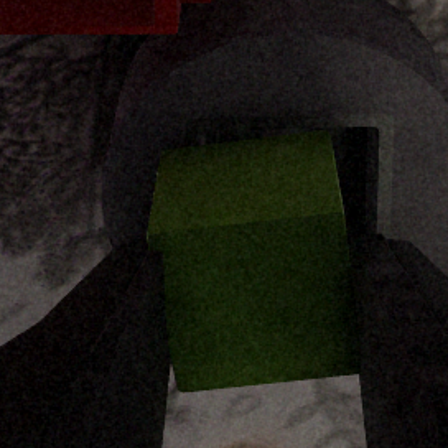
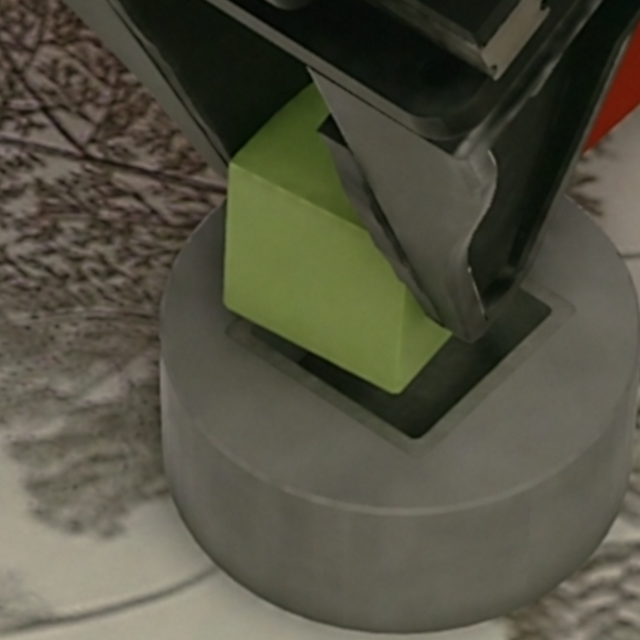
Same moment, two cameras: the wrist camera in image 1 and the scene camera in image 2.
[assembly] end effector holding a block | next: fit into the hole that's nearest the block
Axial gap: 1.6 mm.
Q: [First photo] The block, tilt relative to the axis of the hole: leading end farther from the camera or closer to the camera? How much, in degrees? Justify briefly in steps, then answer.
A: Leading end at [255, 212]
20 mm back along its center line: [256, 285]
If it were straight, that would be at [257, 293]
The difference has a component of 8.0 px closer to the camera
At about 6.17 px/mm, that's 8.0 / 6.17 = 1.3 mm
Its tail end leans asin(1.3 / 20) = 4° that way, so its leading end points farther from the camera
=> 4° farther
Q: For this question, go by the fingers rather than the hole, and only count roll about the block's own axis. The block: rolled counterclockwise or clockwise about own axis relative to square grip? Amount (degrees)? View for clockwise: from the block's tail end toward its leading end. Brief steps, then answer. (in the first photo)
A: Across its leading end, its midline runs from [173, 222] to [338, 202]
Square in the fingers, that would run from [172, 212] to [339, 211]
So it's rolled about 7° counterclockwise
=> 7° counterclockwise
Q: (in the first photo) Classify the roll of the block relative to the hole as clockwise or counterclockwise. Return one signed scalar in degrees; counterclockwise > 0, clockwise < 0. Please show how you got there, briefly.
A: Across its leading end, its midline runs from [173, 222] to [338, 202]
Matched to the hole, that would run from [172, 214] to [339, 210]
So it's rolled about 6° counterclockwise
=> 6
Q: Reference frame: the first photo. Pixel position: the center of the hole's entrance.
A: [290, 205]
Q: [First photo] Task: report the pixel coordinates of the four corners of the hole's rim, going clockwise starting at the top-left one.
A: [199, 131], [379, 126], [375, 274], [207, 278]
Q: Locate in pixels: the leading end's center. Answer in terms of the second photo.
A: [366, 290]
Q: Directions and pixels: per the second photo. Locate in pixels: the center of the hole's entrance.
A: [400, 320]
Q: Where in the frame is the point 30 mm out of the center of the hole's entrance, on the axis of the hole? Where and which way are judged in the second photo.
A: [405, 152]
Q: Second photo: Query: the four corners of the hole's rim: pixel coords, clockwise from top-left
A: [245, 330], [385, 202], [555, 309], [416, 442]
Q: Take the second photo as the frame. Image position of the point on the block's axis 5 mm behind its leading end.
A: [368, 261]
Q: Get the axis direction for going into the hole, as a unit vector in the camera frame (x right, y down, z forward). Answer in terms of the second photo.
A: [0.00, 0.62, 0.78]
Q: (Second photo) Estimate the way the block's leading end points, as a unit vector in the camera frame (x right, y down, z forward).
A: [-0.04, 0.66, 0.75]
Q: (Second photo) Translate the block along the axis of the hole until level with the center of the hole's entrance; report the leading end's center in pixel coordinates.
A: [365, 298]
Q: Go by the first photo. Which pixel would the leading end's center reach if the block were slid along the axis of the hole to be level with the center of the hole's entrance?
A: [255, 206]
